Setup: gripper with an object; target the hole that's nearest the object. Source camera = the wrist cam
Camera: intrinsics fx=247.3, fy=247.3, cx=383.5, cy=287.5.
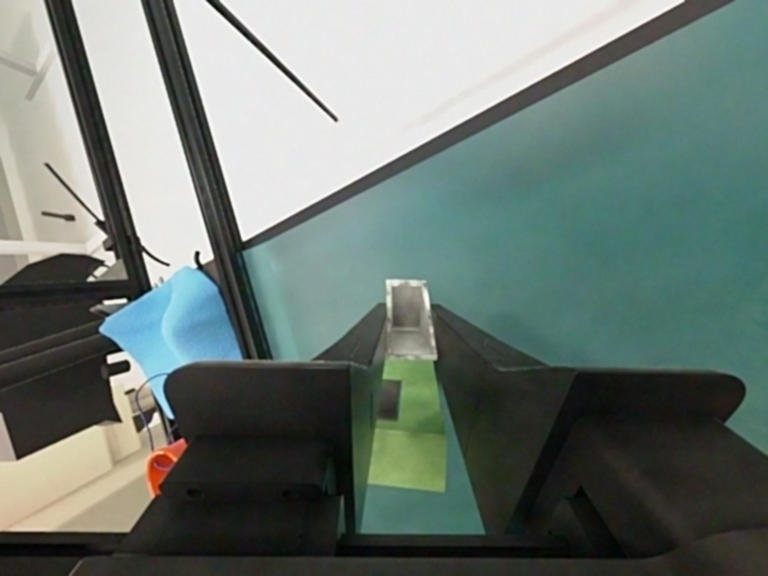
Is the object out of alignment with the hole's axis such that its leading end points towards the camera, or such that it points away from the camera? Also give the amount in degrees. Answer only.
1 deg away
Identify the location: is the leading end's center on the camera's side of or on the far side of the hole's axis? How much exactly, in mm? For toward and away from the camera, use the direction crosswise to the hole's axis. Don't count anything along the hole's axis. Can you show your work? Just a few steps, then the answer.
Leading end at (407, 346), hole at (378, 396)
Gap along the axis ≈ 27.3 mm
Pushed straight in, it lands at (406, 405)
Its miss has a component of 8.4 px towards the camera
Scale that way ≈ 1.21 px/mm
Offset = 8.4 / 1.21 = 6.9 mm
Answer: 6.9 mm to the camera's side
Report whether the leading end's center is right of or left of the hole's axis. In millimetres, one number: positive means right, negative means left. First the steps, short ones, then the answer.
Leading end at (407, 346), hole at (378, 396)
Gap along the axis ≈ 27.3 mm
Pushed straight in, it lands at (406, 405)
Its miss has a component of 28.5 px right
Scale that way ≈ 2.17 px/mm
Offset = 28.5 / 2.17 = 13.1 mm
Answer: 13.1
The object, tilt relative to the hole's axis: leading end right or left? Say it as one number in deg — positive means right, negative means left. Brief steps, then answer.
Leading end at (407, 346)
20 mm back along its center line: (408, 300)
If it were straight, that would be at (408, 300)
The difference has a component of 0.3 px right
At about 2.36 px/mm, that's 0.3 / 2.36 = 0.1 mm
Its tail end leans asin(0.1 / 20) = 0° that way
Answer: 0
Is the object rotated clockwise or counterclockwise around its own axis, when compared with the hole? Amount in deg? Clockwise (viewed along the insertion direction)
8 deg counterclockwise
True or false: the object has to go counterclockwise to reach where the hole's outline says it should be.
False.
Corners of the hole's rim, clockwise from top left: (364, 379), (400, 381), (395, 418), (349, 415)
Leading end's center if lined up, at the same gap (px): (378, 340)
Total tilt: 1 deg
